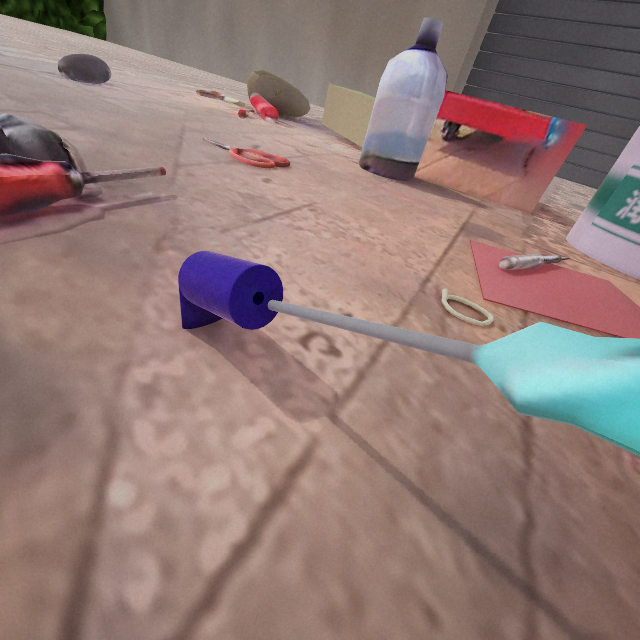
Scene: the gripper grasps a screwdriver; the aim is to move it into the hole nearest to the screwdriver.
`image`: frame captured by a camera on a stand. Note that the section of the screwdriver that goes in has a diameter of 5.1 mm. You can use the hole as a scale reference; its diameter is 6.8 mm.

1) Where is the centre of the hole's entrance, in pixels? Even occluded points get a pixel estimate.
[258, 298]

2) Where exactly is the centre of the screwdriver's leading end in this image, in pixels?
[272, 304]

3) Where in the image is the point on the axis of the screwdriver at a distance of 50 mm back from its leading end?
[350, 323]

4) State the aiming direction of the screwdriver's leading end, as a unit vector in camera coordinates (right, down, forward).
[-0.70, -0.18, 0.70]

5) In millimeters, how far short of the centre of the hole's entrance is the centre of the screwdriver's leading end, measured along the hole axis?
8.1 mm

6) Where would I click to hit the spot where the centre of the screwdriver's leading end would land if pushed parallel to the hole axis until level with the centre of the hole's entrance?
[261, 301]

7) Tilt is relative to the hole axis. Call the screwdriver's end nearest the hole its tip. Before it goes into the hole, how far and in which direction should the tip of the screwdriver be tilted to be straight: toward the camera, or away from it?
6° toward the camera

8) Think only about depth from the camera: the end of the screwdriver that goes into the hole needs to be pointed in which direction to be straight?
Toward the camera

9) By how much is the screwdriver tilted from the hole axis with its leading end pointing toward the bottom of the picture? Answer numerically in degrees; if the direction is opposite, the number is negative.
4

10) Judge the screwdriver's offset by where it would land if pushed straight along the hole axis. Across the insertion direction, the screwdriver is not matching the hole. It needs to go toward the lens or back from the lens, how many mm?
Toward the lens, 2.6 mm.
